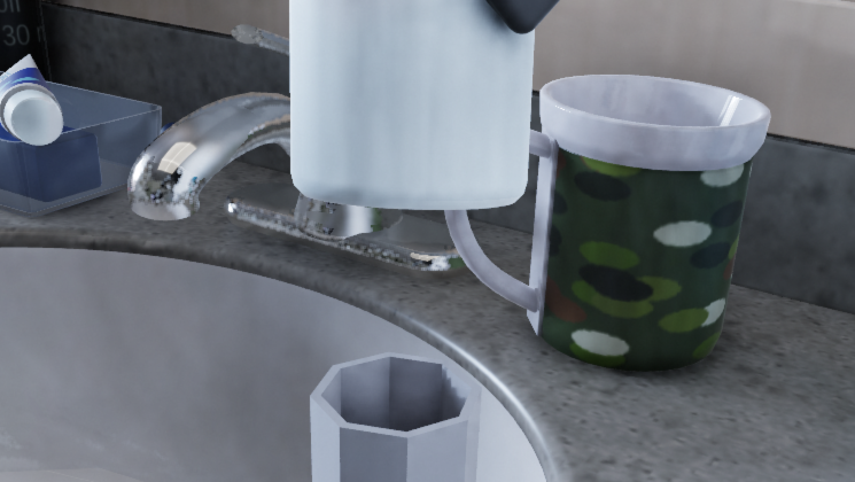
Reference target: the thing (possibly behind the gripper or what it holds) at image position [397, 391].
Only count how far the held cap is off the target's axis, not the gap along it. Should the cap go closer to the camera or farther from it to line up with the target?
Farther

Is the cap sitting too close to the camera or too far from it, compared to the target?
Too close

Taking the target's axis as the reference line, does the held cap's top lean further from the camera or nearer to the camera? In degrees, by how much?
further, 13°

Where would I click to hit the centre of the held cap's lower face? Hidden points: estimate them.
[410, 198]

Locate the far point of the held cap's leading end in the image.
[410, 187]

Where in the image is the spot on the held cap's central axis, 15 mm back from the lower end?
[412, 78]

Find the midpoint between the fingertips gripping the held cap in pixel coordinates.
[500, 6]

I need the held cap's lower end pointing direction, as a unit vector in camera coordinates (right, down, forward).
[-0.05, 0.97, 0.23]

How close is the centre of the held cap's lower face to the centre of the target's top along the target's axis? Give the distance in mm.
30.2 mm

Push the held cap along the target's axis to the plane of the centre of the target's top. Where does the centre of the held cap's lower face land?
[405, 400]
